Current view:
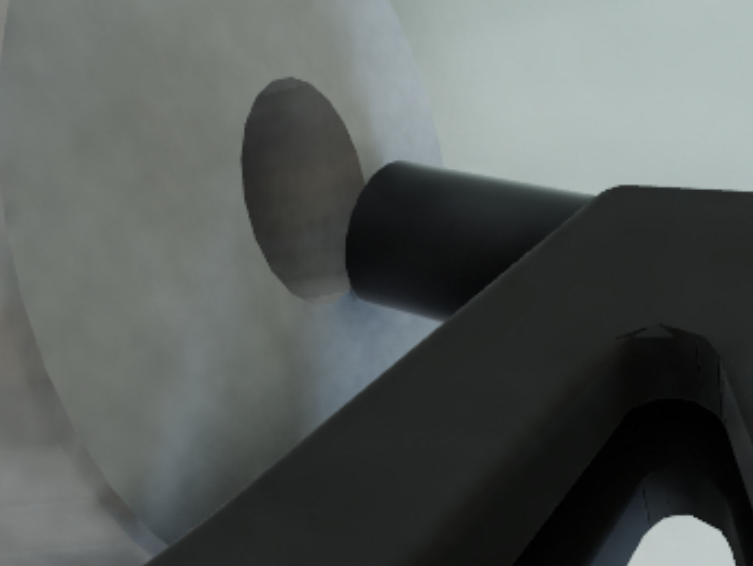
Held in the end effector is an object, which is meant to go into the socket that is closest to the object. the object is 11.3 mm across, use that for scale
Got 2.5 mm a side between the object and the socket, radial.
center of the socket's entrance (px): (312, 189)
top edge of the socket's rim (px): (292, 76)

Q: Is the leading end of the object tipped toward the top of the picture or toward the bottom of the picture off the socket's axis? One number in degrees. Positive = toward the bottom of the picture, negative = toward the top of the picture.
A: -19

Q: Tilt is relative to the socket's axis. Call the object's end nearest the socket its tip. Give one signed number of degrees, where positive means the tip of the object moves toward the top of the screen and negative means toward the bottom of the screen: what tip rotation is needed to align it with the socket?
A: -19
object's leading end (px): (391, 232)
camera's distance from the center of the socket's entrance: 6.5 cm

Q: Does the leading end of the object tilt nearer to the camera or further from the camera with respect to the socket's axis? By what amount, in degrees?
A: 10 degrees further

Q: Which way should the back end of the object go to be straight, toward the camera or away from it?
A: Away from the camera, by 10°.
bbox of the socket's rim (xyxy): [240, 77, 368, 304]
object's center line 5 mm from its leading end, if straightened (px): (451, 222)
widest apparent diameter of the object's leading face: 147 px
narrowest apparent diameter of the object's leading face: 81 px
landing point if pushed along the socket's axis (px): (364, 237)

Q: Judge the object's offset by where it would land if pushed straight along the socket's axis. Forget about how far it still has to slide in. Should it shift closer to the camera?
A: Yes
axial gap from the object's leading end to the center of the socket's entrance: 2 mm
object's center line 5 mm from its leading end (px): (446, 244)
